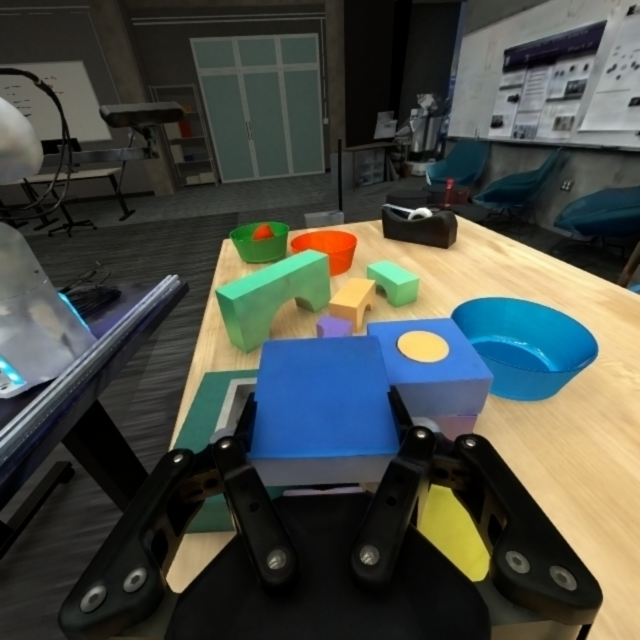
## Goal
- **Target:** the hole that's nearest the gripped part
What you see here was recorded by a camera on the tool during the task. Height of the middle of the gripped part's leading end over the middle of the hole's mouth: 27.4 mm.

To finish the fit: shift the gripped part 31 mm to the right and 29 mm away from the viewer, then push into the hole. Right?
No. That move goes the wrong way. Swing the gripped part's upper end 9° away from the viewer, pivoting on its lower end. Shift the gripped part 31 mm to the left and 29 mm away from the viewer. Then slide it straight in.
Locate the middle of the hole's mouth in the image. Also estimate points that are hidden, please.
(278, 420)
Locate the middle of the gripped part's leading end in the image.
(324, 420)
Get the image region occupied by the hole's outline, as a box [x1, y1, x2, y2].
[211, 378, 335, 477]
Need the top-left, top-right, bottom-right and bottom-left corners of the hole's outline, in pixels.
(237, 384), (329, 378), (335, 469), (211, 477)
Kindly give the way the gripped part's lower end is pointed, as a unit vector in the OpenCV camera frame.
[0.05, 0.73, 0.68]
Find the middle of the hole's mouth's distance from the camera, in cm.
24.2 cm
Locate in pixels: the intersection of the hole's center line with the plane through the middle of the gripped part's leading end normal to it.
(273, 395)
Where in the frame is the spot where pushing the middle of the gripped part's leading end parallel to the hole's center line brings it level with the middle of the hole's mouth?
(326, 445)
